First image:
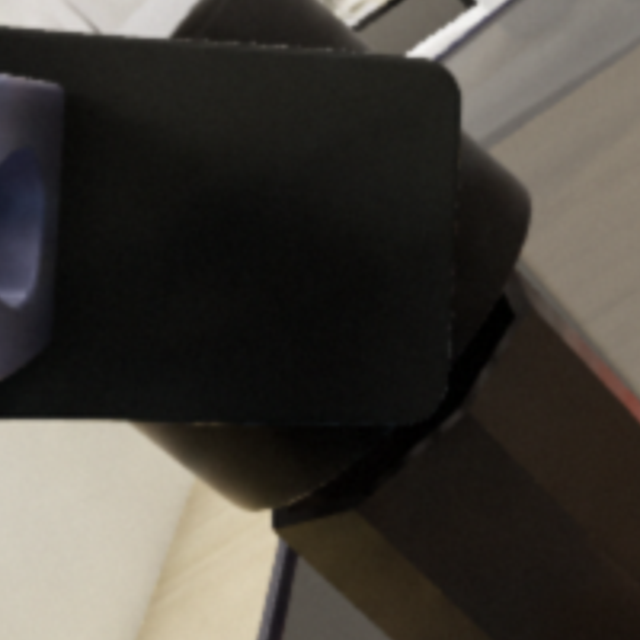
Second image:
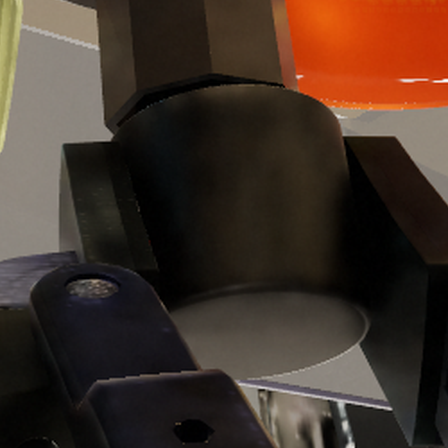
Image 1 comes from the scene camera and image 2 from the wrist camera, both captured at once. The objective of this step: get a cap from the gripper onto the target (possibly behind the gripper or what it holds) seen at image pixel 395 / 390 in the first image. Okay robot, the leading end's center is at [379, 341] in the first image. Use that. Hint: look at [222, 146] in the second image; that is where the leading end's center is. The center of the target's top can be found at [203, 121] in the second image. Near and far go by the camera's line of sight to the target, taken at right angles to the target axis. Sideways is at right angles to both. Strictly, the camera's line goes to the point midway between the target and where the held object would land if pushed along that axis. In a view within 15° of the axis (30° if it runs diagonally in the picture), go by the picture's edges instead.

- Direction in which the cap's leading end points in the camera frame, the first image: [0.67, 0.64, 0.39]
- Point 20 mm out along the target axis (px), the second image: [220, 269]
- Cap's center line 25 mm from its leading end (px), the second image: [246, 329]
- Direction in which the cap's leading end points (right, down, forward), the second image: [-0.03, -0.84, 0.55]
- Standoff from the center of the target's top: 2.6 mm
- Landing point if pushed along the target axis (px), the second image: [220, 127]
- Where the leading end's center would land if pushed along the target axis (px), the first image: [403, 366]
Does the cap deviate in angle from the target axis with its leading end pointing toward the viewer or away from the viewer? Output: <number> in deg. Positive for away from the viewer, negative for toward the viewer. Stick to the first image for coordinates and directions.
1
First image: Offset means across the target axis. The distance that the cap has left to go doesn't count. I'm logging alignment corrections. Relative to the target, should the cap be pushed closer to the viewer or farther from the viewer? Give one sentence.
It should be pushed closer to the viewer.
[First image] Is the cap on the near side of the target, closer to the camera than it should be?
No
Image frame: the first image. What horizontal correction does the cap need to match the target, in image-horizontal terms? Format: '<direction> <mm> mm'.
left 1.6 mm
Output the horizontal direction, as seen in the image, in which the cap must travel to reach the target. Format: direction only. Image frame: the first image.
left
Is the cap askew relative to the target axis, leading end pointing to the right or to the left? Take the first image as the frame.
Right
